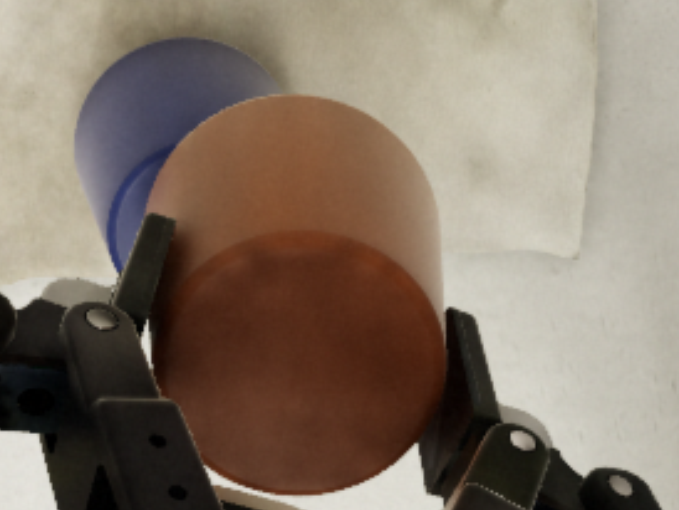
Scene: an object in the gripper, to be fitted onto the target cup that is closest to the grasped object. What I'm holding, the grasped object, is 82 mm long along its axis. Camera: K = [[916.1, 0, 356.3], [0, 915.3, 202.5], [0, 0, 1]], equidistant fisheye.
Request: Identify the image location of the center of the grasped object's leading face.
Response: (291,240)

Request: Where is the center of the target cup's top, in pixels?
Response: (206,235)

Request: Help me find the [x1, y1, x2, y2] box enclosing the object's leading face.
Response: [145, 93, 438, 373]

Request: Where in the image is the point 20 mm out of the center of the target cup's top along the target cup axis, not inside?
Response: (214,266)

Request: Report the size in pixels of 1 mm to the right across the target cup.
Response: 3.7

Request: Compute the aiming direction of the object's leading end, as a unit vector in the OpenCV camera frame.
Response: [-0.09, -0.26, 0.96]

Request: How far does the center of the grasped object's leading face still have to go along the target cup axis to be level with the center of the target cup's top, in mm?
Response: 8.9 mm

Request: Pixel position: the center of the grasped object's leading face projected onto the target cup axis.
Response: (210,248)

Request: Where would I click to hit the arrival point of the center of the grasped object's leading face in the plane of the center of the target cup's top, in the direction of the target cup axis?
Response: (285,227)

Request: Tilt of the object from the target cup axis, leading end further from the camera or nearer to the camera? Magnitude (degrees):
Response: Further, 8.6°

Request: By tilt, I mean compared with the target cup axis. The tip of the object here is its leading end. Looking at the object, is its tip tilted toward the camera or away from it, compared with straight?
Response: away
